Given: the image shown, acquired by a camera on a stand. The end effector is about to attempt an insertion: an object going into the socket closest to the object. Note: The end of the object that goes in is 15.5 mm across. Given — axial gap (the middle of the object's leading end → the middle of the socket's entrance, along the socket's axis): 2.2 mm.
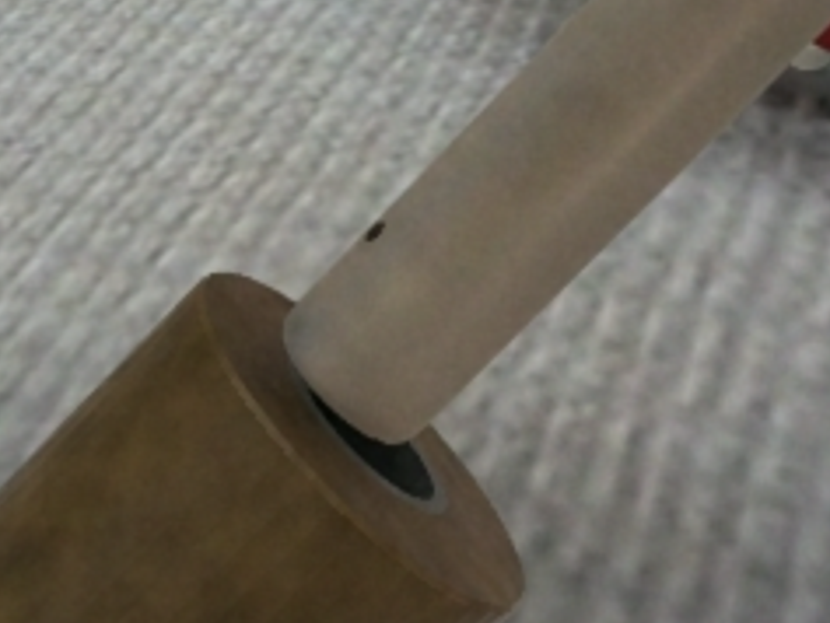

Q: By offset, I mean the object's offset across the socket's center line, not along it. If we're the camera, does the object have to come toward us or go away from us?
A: away from us
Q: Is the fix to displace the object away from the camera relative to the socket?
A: Yes
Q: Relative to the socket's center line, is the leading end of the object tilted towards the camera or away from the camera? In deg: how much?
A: 0°
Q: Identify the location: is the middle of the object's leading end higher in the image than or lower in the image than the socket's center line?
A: Higher
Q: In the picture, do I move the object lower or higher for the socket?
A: Move it lower in the picture.
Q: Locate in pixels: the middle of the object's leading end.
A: [335, 390]
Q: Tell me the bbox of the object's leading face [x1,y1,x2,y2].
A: [272, 329, 396, 453]
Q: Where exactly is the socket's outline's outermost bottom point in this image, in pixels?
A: [433, 496]
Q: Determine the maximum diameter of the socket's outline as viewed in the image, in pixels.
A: 186 px
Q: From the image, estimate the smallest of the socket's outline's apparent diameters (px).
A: 49 px
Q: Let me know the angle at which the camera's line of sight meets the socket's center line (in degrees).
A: 75°
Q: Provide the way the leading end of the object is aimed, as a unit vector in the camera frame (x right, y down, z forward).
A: [-0.69, 0.71, 0.15]
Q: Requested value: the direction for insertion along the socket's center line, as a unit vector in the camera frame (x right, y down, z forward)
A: [-0.69, 0.70, 0.15]
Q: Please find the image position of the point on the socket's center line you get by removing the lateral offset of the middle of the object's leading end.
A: [384, 412]
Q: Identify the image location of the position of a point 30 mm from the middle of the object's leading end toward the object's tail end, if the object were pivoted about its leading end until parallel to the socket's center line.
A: [580, 146]
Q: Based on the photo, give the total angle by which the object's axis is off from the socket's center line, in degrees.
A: 1°
